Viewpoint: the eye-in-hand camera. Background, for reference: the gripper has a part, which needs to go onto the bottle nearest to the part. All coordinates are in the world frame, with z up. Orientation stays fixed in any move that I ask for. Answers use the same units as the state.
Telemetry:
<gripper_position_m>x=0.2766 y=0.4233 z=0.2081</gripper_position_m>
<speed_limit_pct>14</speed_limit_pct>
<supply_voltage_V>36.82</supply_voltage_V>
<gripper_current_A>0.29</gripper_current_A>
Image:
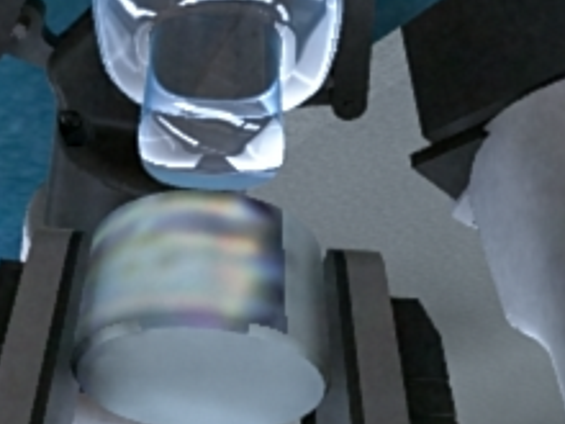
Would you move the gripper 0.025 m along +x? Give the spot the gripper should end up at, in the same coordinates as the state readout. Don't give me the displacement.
x=0.3016 y=0.4233 z=0.2081
